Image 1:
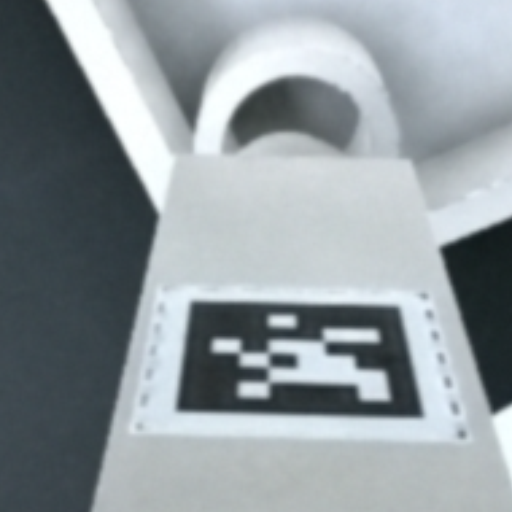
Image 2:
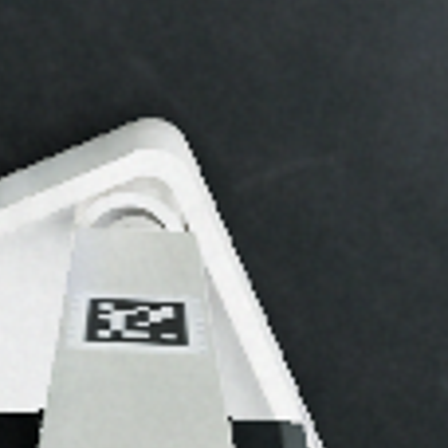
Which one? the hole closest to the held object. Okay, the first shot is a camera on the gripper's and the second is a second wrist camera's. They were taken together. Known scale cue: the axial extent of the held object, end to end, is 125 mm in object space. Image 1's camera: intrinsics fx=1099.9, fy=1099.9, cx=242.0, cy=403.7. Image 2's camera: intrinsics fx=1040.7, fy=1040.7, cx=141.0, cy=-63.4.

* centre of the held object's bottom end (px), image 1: (285, 194)
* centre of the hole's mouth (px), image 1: (296, 153)
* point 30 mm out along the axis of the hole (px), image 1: (300, 216)
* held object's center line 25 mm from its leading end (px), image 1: (287, 262)
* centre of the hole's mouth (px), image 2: (128, 247)
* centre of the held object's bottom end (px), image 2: (134, 251)
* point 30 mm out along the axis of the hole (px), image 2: (127, 295)
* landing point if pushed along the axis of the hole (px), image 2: (134, 236)
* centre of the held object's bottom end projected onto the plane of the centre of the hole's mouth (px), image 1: (285, 173)

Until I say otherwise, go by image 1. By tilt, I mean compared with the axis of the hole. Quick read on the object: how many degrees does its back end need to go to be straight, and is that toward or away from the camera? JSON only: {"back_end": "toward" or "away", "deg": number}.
{"back_end": "toward", "deg": 2}

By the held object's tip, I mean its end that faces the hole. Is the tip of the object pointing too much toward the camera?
Yes

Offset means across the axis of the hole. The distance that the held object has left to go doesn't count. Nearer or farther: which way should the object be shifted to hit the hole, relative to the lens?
Nearer

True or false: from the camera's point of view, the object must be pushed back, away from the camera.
False

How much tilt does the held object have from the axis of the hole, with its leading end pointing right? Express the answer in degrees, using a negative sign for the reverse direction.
0

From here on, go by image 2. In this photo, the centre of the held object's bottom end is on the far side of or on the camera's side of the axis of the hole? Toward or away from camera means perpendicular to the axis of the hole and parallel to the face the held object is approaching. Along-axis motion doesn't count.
camera's side

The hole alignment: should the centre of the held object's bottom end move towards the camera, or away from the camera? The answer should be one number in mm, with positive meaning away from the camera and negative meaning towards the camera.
3.3

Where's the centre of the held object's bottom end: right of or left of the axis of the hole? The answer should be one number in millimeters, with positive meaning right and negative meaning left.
1.8

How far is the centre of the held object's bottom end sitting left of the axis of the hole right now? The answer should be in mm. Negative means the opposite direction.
-1.8
